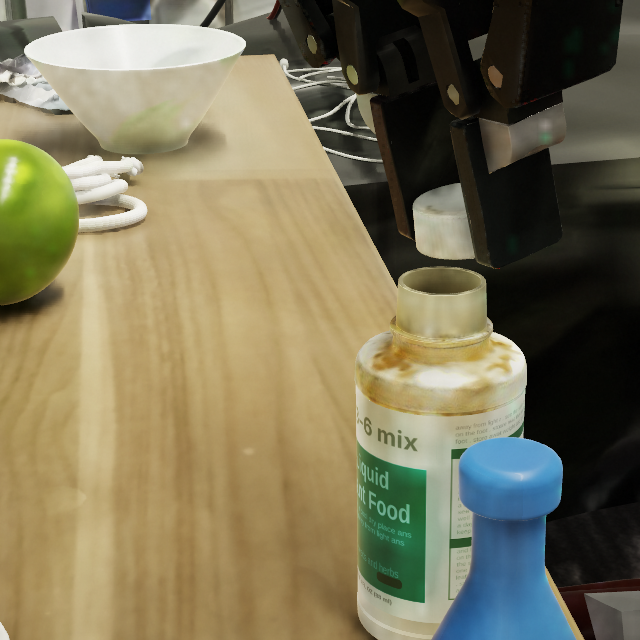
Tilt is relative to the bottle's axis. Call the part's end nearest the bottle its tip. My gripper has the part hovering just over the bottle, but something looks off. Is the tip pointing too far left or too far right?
Too far right.
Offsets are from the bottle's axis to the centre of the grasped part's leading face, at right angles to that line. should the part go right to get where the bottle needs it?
no
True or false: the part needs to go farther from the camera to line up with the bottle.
False
